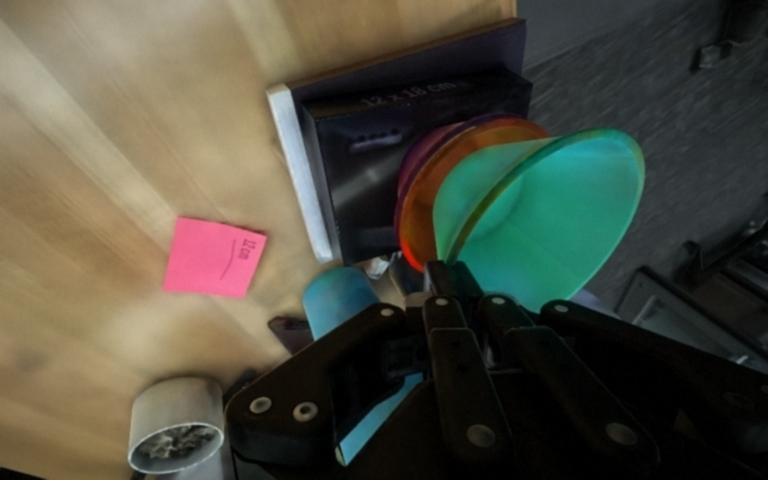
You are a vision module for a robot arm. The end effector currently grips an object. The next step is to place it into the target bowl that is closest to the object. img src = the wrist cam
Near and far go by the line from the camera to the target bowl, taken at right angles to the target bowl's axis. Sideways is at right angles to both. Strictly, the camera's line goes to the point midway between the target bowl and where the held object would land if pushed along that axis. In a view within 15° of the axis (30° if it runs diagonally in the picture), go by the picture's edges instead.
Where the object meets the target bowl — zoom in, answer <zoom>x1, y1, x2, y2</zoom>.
<zoom>150, 0, 560, 410</zoom>
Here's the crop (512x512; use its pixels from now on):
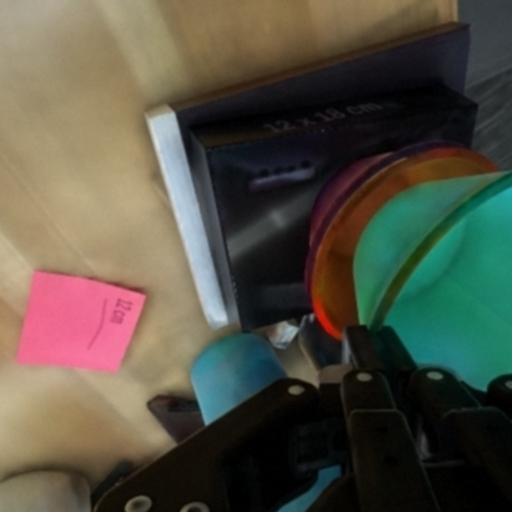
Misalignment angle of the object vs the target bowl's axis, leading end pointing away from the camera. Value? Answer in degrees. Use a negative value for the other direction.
-1
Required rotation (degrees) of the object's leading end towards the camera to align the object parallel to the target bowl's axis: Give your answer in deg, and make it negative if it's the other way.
-1
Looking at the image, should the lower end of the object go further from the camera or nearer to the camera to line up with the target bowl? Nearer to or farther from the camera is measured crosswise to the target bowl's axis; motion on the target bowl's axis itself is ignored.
further
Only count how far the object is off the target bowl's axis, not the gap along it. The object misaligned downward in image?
No
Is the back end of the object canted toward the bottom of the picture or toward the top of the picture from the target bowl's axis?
up
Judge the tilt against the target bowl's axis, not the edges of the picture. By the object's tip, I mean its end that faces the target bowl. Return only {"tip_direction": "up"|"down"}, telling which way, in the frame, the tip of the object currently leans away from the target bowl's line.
{"tip_direction": "down"}
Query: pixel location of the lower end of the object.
(408, 244)
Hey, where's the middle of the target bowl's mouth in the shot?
(415, 260)
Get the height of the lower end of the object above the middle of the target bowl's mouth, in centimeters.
1.26 cm
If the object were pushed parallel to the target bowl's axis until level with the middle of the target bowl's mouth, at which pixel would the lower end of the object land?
(394, 232)
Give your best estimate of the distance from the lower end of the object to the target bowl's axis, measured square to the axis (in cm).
2.68 cm
